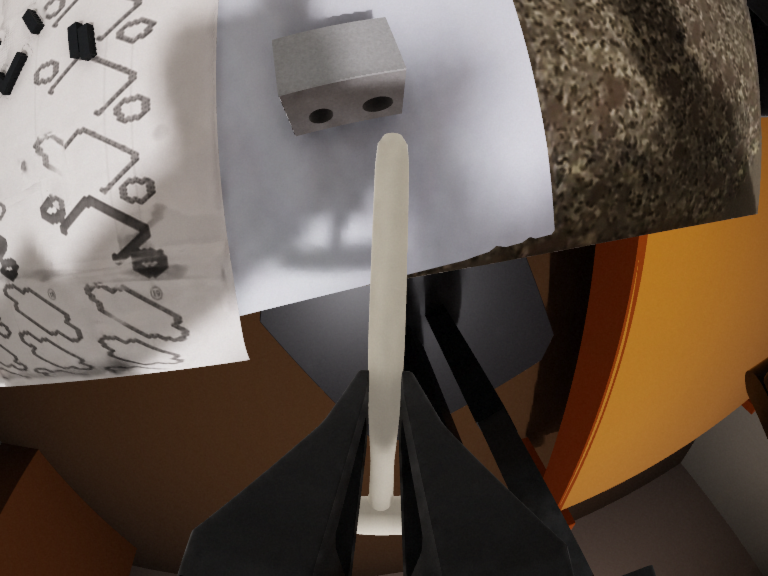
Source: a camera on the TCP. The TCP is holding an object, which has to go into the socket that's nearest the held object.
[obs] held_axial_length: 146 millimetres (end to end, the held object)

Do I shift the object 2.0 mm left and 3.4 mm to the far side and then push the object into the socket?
No. Tilt the object's rear end 15° right and 3° to the far side, pivoting on its leading end. Then make that move, and slide it straight in.
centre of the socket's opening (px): (377, 104)
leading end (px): (392, 136)
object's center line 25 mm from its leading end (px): (391, 196)
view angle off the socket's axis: 54°
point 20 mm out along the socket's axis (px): (389, 143)
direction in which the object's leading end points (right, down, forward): [0.03, -0.99, 0.13]
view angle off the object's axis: 58°
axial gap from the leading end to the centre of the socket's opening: 19.1 mm
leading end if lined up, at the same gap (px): (389, 141)
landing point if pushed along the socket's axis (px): (381, 98)
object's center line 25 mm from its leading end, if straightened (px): (410, 194)
